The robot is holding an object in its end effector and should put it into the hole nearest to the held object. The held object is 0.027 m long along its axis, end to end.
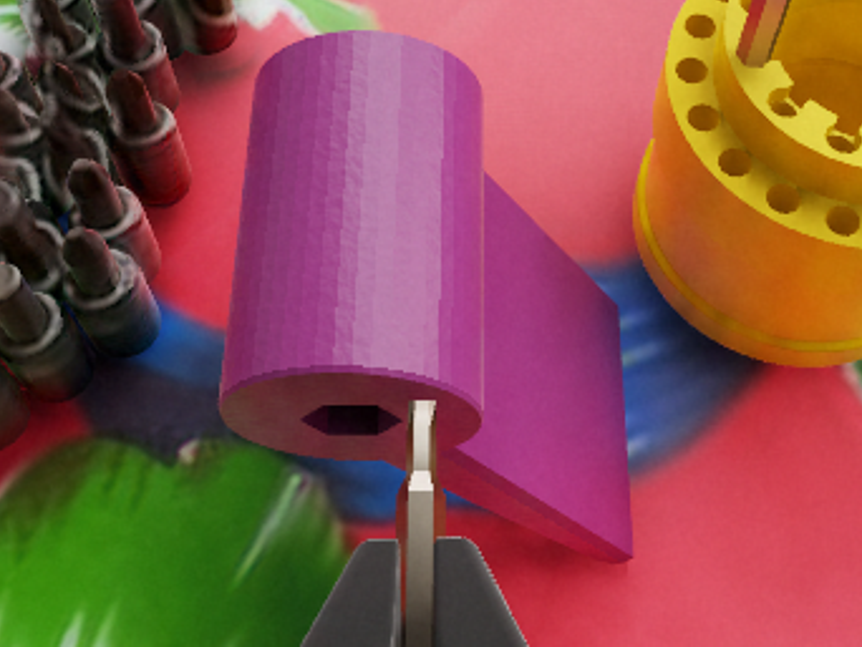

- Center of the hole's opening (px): [351, 420]
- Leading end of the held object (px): [422, 401]
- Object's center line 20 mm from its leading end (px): [419, 622]
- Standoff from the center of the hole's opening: 0.6 mm
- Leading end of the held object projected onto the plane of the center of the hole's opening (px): [422, 395]
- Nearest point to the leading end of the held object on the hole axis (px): [350, 426]
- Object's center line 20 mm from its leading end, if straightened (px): [416, 621]

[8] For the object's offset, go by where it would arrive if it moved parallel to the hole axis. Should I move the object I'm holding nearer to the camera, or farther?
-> I should move it farther.

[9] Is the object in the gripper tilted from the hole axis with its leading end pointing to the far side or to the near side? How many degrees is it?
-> Near side, 1°
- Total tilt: 1°
